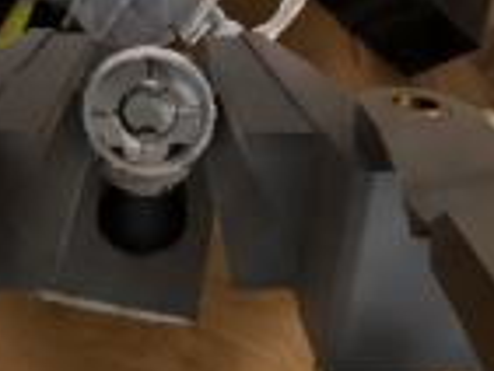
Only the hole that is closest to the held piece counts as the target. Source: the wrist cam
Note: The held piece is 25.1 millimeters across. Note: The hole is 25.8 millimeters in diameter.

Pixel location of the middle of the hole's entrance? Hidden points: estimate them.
[142, 205]
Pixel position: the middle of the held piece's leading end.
[146, 144]
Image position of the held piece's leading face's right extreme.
[197, 144]
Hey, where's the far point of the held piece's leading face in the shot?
[146, 94]
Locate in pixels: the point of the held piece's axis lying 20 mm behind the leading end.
[147, 126]
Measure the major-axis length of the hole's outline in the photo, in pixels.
98 px
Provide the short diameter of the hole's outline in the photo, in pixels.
95 px
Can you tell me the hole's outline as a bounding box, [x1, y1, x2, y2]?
[92, 159, 191, 254]
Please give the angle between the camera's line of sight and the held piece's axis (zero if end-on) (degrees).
11°
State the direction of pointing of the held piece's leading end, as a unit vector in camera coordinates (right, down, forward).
[-0.05, 0.15, 0.99]
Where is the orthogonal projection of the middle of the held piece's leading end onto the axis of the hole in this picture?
[142, 190]
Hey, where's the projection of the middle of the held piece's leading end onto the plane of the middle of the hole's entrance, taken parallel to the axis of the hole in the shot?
[145, 163]
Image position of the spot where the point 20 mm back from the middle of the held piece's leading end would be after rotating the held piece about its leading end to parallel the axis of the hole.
[146, 110]
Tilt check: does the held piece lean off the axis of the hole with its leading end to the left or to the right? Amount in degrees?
0°
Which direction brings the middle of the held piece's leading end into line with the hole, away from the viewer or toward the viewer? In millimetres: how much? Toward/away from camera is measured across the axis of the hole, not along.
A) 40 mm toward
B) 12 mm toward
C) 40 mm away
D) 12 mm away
B
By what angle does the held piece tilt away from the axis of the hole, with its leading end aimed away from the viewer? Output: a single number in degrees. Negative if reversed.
+10
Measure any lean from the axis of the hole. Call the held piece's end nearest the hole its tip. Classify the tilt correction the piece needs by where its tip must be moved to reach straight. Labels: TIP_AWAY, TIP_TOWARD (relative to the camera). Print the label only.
TIP_TOWARD
